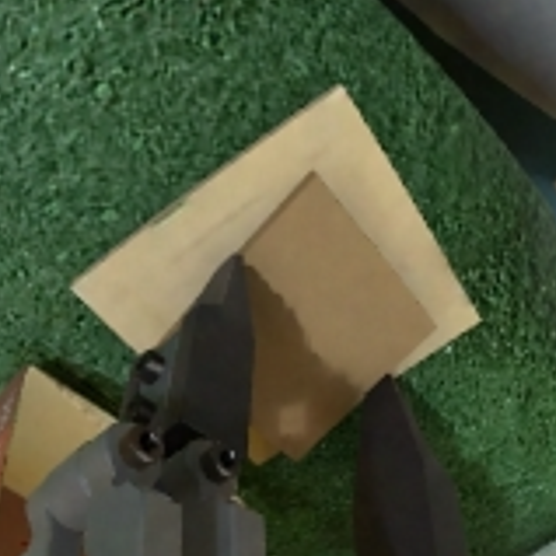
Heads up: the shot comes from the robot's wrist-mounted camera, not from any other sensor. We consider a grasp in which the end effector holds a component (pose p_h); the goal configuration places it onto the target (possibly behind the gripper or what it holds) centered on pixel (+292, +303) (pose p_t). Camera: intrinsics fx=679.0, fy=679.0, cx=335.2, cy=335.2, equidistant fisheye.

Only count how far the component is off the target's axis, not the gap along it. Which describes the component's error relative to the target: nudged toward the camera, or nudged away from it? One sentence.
It's nudged away from the camera.
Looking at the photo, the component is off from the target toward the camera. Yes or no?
No
